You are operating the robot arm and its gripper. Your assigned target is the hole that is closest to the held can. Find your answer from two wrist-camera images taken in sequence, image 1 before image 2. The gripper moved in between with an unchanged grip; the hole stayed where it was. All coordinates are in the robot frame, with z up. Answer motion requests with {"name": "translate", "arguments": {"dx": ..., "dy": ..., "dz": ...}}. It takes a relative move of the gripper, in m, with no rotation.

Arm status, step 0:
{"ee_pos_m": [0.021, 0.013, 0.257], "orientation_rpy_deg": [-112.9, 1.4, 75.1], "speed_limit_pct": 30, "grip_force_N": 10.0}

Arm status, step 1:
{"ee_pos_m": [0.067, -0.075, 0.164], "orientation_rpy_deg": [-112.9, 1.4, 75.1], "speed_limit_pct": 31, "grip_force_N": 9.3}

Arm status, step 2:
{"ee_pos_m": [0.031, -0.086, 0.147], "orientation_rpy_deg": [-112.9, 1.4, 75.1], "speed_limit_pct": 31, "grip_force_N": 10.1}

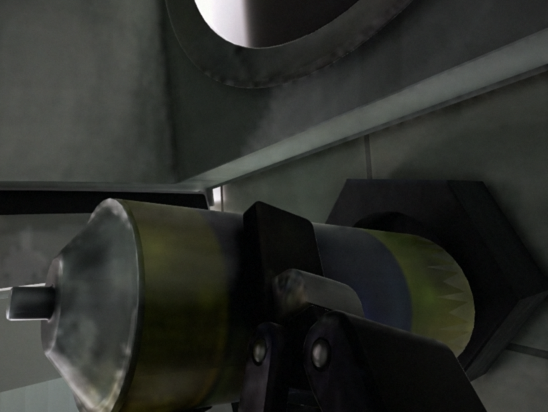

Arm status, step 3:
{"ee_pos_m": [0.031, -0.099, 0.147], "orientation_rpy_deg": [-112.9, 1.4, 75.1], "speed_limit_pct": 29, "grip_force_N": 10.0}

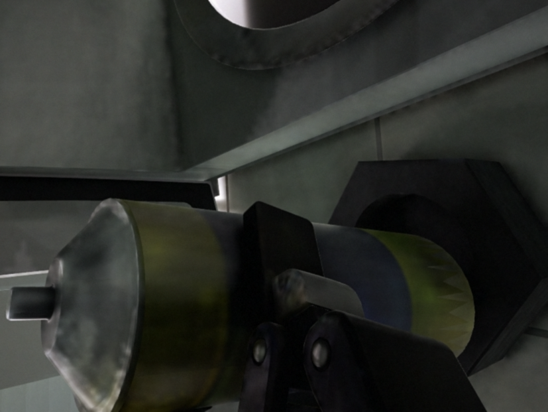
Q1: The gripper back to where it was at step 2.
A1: {"name": "translate", "arguments": {"dx": 0.000, "dy": 0.013, "dz": 0.000}}
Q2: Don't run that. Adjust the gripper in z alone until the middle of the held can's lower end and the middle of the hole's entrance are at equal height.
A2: {"name": "translate", "arguments": {"dx": 0.000, "dy": 0.000, "dz": -0.015}}
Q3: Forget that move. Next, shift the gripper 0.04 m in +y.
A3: {"name": "translate", "arguments": {"dx": 0.000, "dy": 0.040, "dz": 0.000}}
